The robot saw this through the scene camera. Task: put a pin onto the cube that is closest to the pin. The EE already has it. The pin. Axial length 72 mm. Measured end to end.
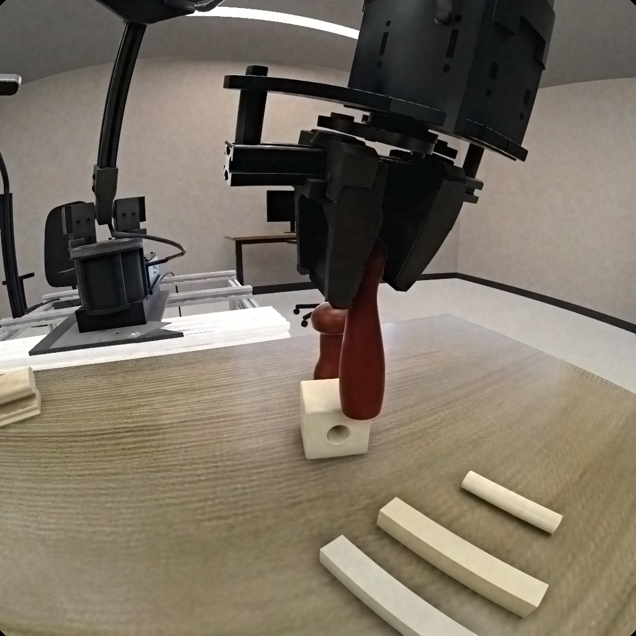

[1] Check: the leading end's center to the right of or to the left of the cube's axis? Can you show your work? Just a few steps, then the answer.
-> Leading end at (361, 410), cube at (333, 392)
Gap along the axis ≈ 1.2 mm
Pushed straight on, it lands at (360, 412)
Its miss has a component of 28.0 px right
Scale that way ≈ 2.23 px/mm
Offset = 28.0 / 2.23 = 12.6 mm
So: right

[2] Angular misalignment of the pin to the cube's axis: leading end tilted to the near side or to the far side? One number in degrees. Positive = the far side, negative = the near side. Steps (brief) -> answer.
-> Leading end at (361, 410)
50 mm back along its center line: (362, 293)
If it were straight, that would be at (367, 294)
The difference has a component of 1.0 px to the far side
At about 0.62 px/mm, that's 1.0 / 0.62 = 1.6 mm
Its top leans asin(1.6 / 50) = 2° that way, so its leading end points to the near side
So: -2

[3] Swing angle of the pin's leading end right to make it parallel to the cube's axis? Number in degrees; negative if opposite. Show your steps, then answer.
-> Leading end at (361, 410)
50 mm back along its center line: (362, 293)
If it were straight, that would be at (367, 294)
The difference has a component of 5.0 px left
At about 2.72 px/mm, that's 5.0 / 2.72 = 1.8 mm
Its top leans asin(1.8 / 50) = 2° that way, so its leading end points right
So: -2

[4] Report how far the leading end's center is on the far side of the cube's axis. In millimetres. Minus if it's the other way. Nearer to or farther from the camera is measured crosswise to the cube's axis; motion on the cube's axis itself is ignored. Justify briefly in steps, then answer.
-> Leading end at (361, 410), cube at (333, 392)
Gap along the axis ≈ 1.2 mm
Pushed straight on, it lands at (360, 412)
Its miss has a component of 19.0 px to the near side
Scale that way ≈ 1.2 px/mm
Offset = 19.0 / 1.2 = 15.8 mm
So: -15.8
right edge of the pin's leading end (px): (381, 409)
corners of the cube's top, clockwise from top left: (299, 380), (356, 375), (372, 405), (305, 412)
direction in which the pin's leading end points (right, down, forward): [0.04, 0.96, 0.27]
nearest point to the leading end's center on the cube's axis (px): (333, 390)
